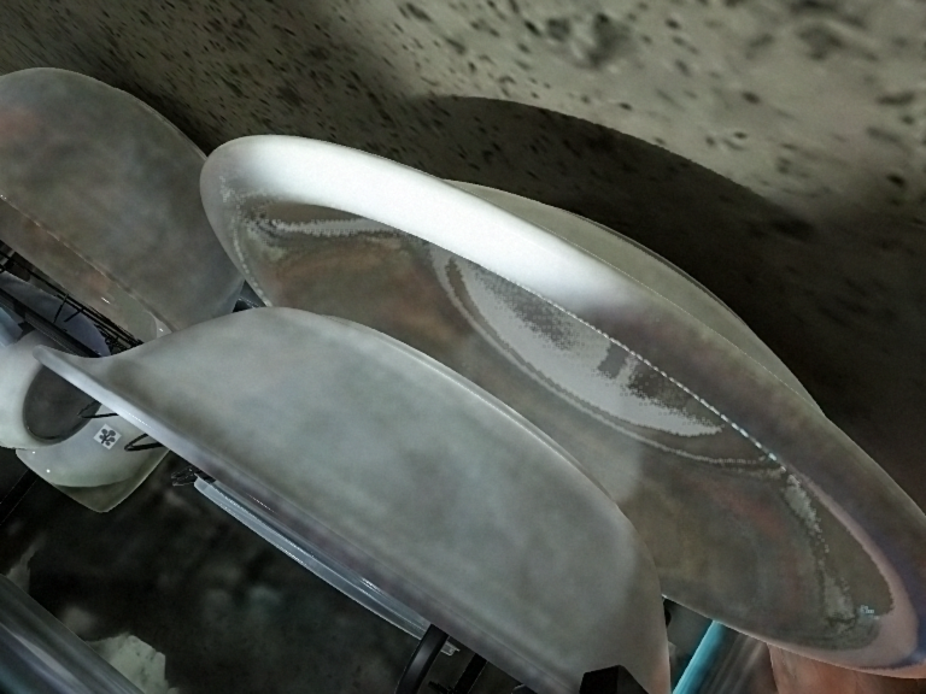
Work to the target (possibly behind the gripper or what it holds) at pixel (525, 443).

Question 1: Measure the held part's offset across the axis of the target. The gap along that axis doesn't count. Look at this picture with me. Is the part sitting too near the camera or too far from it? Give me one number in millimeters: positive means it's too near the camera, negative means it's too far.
+16.7 mm
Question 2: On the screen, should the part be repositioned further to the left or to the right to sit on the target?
It should be repositioned further to the right.
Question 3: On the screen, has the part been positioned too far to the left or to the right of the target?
It has been positioned too far to the left.
